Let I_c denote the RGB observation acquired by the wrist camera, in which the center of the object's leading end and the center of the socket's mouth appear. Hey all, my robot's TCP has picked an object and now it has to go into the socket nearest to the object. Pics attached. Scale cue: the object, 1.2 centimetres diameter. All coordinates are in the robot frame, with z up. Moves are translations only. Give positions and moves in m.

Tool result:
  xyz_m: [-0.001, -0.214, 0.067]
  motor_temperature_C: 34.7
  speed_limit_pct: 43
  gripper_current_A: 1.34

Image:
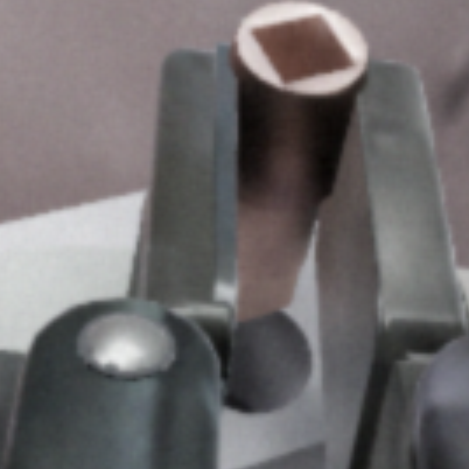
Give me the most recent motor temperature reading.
34.7 C
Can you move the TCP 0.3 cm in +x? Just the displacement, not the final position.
[0.003, 0.000, 0.000]
